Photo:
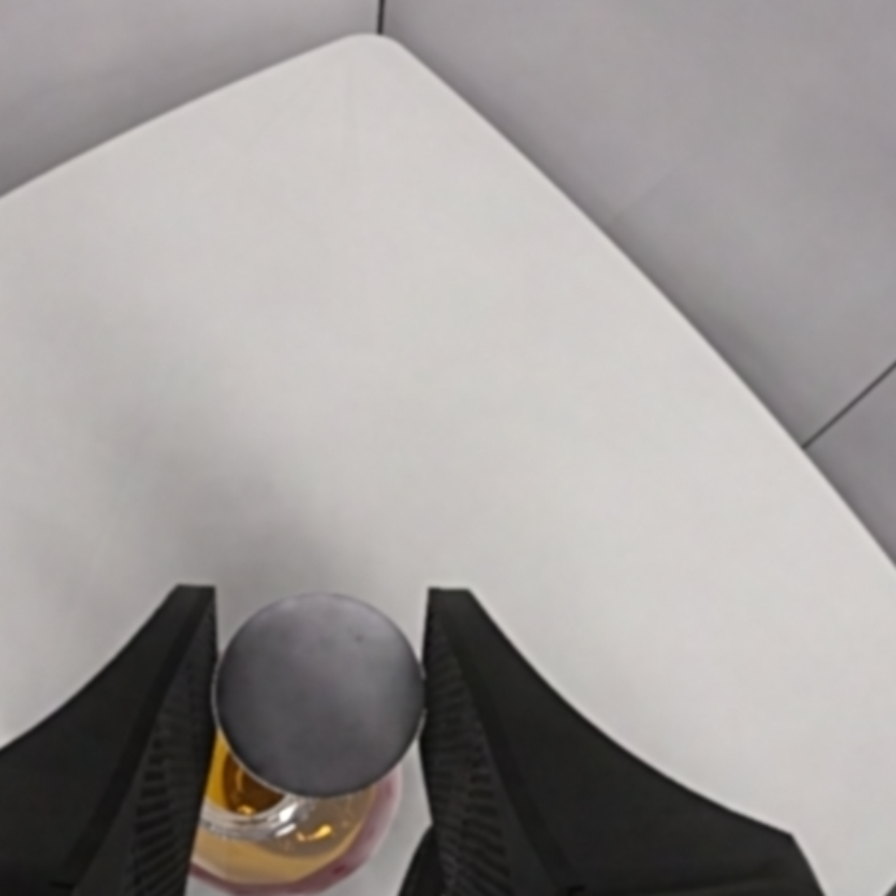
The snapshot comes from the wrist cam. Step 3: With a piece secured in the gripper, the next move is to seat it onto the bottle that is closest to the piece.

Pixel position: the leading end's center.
x=321, y=702

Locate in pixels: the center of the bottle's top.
x=235, y=754

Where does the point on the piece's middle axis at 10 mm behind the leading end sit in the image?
x=319, y=694

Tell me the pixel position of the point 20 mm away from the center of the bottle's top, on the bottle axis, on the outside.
x=218, y=746

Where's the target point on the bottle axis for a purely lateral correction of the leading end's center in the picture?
x=224, y=749

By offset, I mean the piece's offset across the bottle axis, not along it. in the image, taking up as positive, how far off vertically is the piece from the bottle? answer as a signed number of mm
+8 mm

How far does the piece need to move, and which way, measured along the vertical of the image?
8 mm toward the bottom

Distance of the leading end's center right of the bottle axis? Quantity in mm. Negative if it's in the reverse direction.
15

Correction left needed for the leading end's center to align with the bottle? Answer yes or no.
yes

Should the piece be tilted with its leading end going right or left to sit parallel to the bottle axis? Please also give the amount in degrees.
0°
